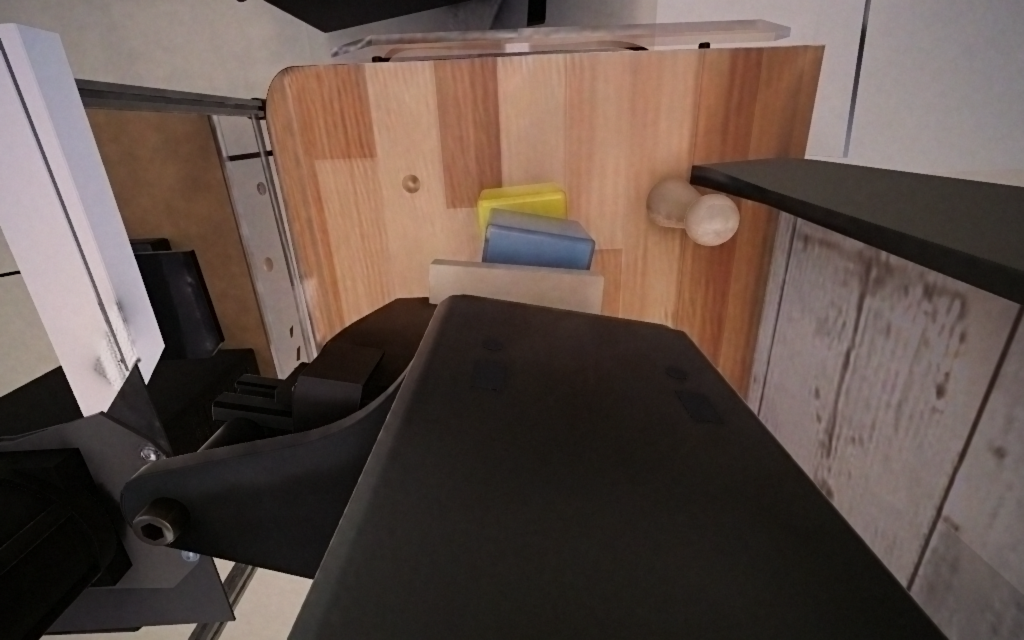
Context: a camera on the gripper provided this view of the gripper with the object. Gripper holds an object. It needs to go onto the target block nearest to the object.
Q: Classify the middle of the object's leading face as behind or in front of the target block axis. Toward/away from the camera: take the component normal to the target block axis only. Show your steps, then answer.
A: Leading end at (512, 344), target block at (523, 337)
Gap along the axis ≈ 5.4 mm
Pushed straight on, it lands at (512, 335)
Its miss has a component of 2.1 px toward the viewer
Scale that way ≈ 3.23 px/mm
Offset = 2.1 / 3.23 = 0.7 mm
Final answer: In front
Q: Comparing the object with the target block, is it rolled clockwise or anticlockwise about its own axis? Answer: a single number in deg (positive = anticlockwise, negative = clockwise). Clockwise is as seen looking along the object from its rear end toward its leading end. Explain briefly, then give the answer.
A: Across its leading end, its midline runs from (433, 340) to (590, 347)
Matched to the target block, that would run from (434, 332) to (589, 354)
So it's rolled about 6° anticlockwise
Final answer: 6
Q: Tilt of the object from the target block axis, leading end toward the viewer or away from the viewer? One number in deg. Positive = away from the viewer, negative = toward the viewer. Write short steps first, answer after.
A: Leading end at (512, 344)
10 mm back along its center line: (514, 356)
If it were straight, that would be at (513, 360)
The difference has a component of 4.3 px toward the viewer
At about 3.56 px/mm, that's 4.3 / 3.56 = 1.2 mm
Its rear end leans asin(1.2 / 10) = 7° that way, so its leading end points away from the viewer
Final answer: 7
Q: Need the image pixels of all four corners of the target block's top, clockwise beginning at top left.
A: (486, 223), (598, 241), (553, 431), (458, 419)
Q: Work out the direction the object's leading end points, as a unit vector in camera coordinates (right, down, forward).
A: [-0.03, -0.26, 0.96]
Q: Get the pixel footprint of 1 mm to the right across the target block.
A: 3.5
